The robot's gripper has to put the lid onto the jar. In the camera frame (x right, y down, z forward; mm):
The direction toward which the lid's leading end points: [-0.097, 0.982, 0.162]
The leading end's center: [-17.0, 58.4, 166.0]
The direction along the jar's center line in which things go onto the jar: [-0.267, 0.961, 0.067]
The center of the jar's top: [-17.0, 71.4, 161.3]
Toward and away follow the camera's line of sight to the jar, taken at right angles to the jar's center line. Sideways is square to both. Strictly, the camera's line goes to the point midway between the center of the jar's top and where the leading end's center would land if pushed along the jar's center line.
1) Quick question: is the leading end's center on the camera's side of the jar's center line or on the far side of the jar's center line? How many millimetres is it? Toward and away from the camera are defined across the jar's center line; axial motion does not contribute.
far side, 5 mm
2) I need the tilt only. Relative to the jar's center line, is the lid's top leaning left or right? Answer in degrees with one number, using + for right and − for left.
-9.7
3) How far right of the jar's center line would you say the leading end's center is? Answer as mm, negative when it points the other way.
-4
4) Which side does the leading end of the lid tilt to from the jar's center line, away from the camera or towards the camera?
away
